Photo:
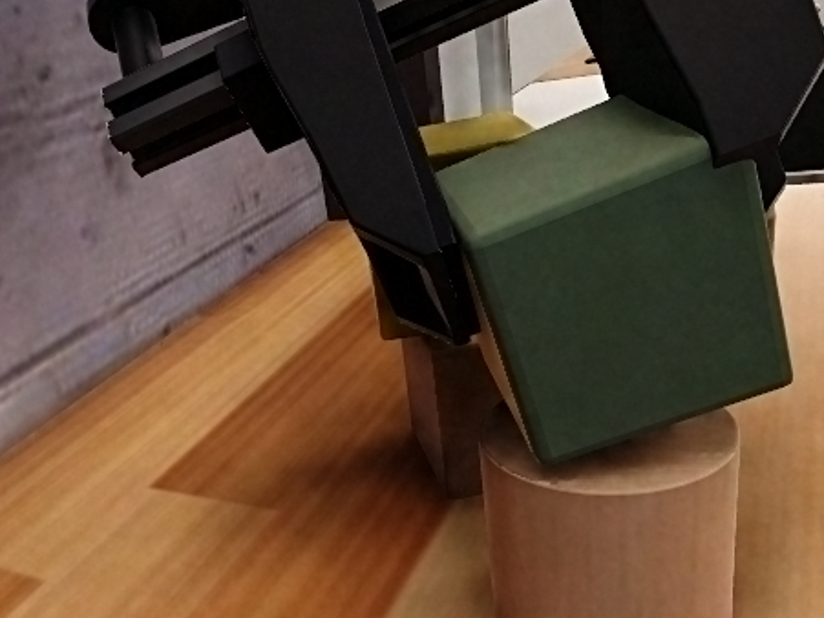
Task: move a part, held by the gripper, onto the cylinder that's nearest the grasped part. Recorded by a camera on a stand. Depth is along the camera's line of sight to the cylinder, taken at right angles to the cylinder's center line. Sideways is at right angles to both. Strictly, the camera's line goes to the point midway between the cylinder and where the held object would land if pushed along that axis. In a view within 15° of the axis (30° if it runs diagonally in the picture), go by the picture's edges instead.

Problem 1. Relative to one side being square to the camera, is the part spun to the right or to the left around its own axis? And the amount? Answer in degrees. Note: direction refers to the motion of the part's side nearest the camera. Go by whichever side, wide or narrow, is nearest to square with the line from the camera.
12° right
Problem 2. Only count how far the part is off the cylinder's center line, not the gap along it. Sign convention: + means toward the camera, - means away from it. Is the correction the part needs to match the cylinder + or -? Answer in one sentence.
The correction is +.
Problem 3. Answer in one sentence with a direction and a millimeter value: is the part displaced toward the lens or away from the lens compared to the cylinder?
It is displaced 3.8 mm away from the lens.
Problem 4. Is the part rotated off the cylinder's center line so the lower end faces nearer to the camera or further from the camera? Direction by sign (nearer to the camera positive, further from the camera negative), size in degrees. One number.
-5
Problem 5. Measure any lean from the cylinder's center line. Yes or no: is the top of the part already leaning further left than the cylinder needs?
yes
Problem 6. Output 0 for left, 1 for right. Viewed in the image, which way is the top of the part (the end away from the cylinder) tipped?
0
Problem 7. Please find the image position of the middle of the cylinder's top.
[602, 426]
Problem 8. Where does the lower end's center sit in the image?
[618, 371]
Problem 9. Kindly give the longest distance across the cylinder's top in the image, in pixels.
263
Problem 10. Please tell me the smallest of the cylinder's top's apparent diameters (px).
118
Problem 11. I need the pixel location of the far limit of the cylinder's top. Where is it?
[601, 374]
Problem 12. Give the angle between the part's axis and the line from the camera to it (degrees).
60
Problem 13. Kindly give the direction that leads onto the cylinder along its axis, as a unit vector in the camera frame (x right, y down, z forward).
[0.20, 0.90, 0.40]
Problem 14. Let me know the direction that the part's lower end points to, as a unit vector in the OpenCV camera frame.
[0.41, 0.83, 0.38]
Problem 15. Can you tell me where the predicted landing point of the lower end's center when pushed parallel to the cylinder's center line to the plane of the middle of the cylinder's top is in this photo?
[618, 411]
